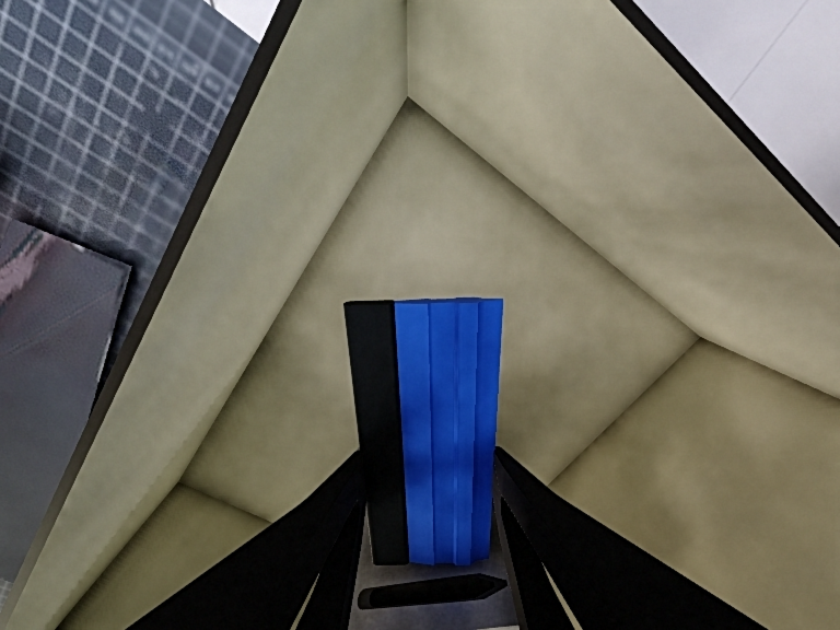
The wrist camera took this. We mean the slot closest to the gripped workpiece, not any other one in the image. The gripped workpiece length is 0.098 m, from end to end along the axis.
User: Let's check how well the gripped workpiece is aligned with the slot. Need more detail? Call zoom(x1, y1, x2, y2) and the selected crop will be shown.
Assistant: zoom(210, 140, 700, 630)
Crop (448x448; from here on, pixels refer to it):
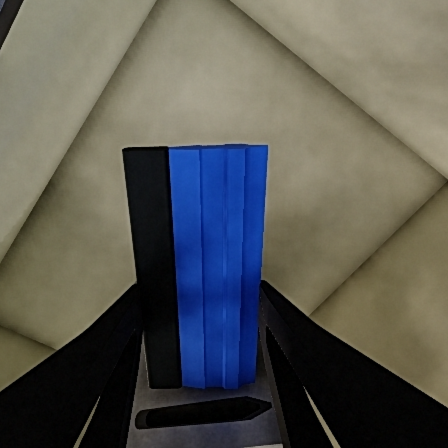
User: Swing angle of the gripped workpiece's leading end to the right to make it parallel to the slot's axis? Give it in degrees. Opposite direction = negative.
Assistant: 8
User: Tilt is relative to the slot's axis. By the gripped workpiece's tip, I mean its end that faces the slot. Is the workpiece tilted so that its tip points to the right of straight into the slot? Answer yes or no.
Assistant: no
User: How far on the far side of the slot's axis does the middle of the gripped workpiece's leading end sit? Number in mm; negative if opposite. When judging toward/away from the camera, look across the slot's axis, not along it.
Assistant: 8
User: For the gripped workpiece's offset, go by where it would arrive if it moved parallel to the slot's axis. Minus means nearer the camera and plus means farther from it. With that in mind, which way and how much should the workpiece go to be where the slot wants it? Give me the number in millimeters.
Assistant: -8 mm
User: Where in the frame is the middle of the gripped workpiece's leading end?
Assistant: (201, 382)
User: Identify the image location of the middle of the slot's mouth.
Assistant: (202, 412)
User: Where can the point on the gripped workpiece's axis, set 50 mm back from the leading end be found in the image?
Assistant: (198, 280)
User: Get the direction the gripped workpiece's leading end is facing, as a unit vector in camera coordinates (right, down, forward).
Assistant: [0.03, 0.95, 0.32]
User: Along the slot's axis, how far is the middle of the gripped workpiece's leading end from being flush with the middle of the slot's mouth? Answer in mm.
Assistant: 4 mm
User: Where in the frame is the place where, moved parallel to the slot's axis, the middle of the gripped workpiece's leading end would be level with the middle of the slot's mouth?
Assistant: (202, 388)
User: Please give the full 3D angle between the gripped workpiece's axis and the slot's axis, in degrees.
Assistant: 8 degrees
